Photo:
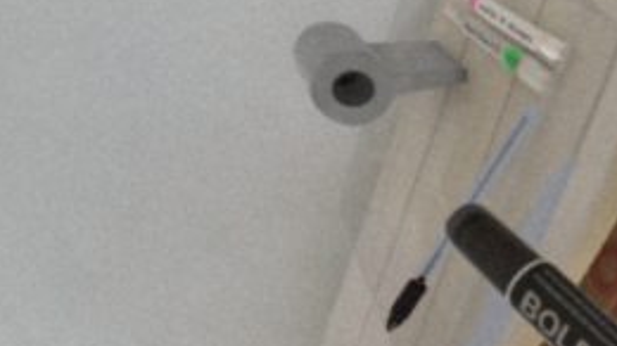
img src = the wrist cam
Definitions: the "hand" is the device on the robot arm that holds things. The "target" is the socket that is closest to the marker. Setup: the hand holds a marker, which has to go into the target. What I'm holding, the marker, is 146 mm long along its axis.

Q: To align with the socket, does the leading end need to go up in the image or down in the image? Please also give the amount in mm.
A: 8.1 mm down
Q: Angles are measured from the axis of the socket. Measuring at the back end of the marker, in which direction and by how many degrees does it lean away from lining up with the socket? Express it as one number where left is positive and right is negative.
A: -14.7°
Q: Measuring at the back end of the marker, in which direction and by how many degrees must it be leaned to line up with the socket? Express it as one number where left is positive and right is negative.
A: +14.7°
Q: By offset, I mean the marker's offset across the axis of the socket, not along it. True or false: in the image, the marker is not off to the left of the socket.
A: True
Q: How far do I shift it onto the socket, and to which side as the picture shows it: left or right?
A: 3.2 mm to the left
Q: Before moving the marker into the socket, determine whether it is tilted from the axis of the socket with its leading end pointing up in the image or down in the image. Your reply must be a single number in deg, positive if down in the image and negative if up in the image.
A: -13.5
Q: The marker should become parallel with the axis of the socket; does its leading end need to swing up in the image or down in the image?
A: down
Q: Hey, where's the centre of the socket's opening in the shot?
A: (353, 89)
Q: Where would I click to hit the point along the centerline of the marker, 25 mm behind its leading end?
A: (513, 266)
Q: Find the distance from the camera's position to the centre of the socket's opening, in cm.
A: 35.0 cm
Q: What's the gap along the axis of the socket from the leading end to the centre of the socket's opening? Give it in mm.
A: Can't tell exactly at this size: probably 145 to 181 mm. A closer look would help.
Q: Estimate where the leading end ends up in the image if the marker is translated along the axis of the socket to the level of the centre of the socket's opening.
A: (356, 71)
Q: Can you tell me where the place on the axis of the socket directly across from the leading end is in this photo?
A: (456, 243)
